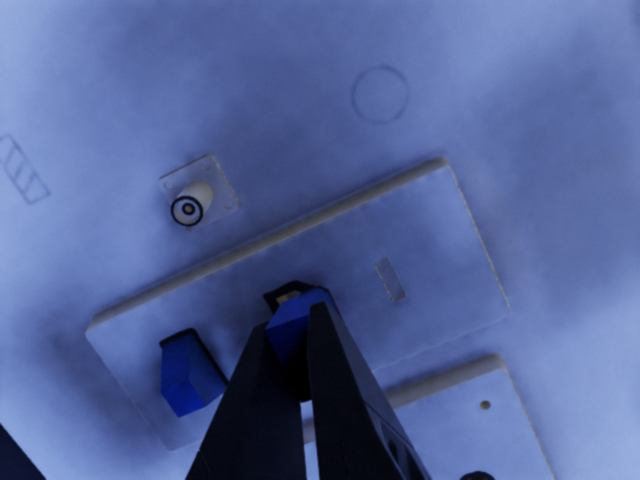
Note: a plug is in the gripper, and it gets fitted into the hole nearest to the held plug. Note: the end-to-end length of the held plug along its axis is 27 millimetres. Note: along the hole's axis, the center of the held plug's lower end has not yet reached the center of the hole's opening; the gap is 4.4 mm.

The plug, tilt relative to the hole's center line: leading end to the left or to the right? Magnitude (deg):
right, 11°

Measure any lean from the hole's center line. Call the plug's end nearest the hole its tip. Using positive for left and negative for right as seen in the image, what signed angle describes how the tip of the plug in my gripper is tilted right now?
-11°

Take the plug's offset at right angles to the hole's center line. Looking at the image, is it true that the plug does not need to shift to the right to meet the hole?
Yes

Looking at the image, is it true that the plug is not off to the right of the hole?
No

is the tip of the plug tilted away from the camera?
yes

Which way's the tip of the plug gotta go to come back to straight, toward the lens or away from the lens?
Toward

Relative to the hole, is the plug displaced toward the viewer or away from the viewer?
Toward the viewer
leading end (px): [325, 313]
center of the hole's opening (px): [304, 318]
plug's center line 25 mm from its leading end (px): [305, 356]
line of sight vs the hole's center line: 29°
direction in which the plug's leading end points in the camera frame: [0.20, -0.31, 0.93]
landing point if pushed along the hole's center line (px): [325, 306]
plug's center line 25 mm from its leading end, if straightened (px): [324, 362]
